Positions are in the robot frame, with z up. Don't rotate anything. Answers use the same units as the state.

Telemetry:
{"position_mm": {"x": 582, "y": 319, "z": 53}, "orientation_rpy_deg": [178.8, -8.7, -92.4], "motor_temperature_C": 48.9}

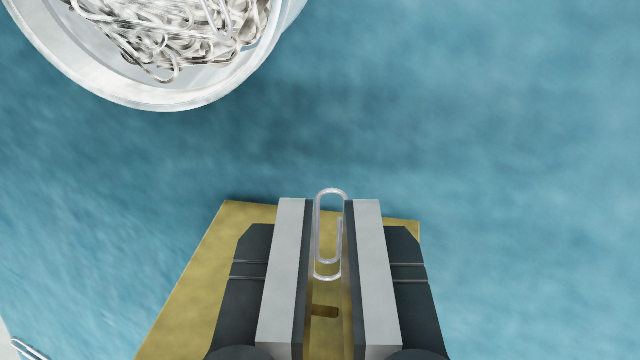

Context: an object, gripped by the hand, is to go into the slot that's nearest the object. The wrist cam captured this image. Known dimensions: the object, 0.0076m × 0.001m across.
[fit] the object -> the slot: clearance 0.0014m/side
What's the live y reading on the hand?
319
